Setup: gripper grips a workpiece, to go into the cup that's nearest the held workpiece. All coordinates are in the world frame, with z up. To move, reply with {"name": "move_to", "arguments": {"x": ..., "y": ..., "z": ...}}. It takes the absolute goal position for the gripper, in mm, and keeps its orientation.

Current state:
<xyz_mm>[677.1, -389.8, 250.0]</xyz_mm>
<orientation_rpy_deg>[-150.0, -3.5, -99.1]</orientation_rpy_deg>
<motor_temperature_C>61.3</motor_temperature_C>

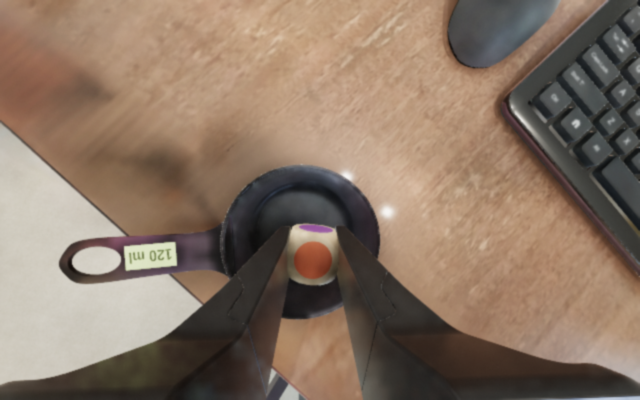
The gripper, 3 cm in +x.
{"name": "move_to", "arguments": {"x": 707.1, "y": -389.8, "z": 250.0}}
